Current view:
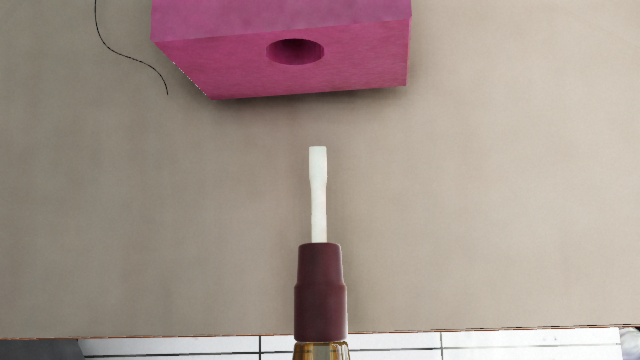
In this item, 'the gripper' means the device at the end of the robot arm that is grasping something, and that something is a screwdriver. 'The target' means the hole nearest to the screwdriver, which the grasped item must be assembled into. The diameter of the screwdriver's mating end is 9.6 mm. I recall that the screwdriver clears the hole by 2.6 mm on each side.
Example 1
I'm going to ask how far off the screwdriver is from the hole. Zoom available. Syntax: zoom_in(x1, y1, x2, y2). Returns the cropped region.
zoom_in(130, 0, 490, 360)
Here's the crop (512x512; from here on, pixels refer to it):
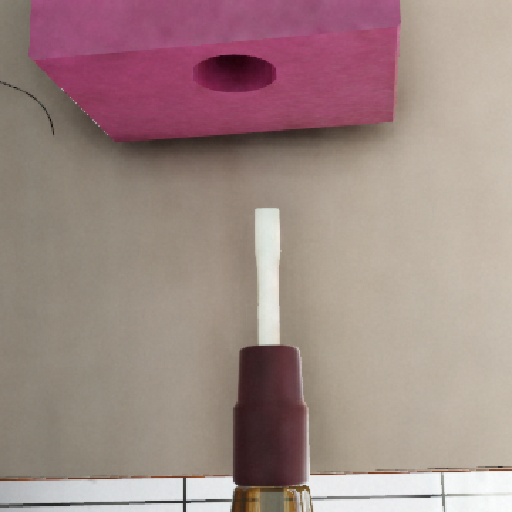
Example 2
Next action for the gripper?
Swing the screwdriver's back end 2° to the far side, pivoting on its leading end. Shift the screwdriver 4.9 mm left and 4.4 mm to the far side. Then slide it straight in.
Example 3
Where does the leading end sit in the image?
[266, 208]
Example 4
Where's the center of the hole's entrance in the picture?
[234, 74]
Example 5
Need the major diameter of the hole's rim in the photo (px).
87 px
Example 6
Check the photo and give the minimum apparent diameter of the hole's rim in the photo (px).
38 px
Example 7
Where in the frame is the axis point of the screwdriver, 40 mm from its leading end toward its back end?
[271, 470]
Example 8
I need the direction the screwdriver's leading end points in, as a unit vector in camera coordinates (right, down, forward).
[-0.02, -0.97, 0.23]
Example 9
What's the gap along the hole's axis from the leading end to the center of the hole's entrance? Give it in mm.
25.0 mm
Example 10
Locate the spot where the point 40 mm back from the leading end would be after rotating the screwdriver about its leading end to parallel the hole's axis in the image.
[273, 470]
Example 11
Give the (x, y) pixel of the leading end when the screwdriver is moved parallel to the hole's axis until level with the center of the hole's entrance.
[263, 62]
